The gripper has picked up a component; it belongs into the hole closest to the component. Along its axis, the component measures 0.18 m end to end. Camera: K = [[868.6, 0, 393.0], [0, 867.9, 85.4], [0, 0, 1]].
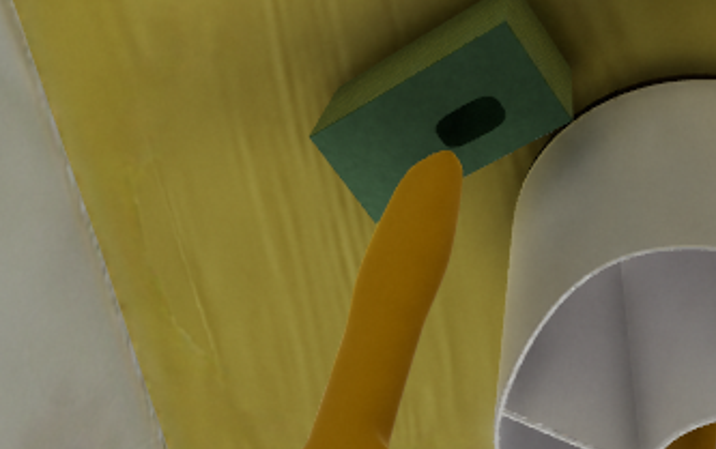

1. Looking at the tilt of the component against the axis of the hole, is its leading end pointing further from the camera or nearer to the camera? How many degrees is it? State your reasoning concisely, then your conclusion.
If it were straight, the component would be seen about 29° from end-on
It's seen about 31° from end-on
Its rear end leans 31 - 29 = 2° further from the camera, so its leading end points nearer to the camera
=> 2° nearer

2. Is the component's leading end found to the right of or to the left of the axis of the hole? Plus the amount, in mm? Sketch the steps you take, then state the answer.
Leading end at (436, 161), hole at (470, 122)
Gap along the axis ≈ 29.7 mm
Pushed straight in, it lands at (449, 115)
Its miss has a component of 22.2 px to the left
Scale that way ≈ 3.32 px/mm
Offset = 22.2 / 3.32 = 6.7 mm
=> 6.7 mm left

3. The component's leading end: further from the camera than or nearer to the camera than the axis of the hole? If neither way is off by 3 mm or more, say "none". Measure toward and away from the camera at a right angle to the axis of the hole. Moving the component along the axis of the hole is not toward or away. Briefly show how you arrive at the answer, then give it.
Leading end at (436, 161), hole at (470, 122)
Gap along the axis ≈ 29.7 mm
Pushed straight in, it lands at (449, 115)
Its miss has a component of 1.3 px nearer to the camera
Scale that way ≈ 2.97 px/mm
Offset = 1.3 / 2.97 = 0.4 mm
=> none

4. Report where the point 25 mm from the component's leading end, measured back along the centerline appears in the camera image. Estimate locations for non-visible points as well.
(420, 212)

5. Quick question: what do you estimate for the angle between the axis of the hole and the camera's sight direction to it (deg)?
26

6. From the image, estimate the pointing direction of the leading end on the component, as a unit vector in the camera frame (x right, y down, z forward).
[0.20, -0.42, 0.89]
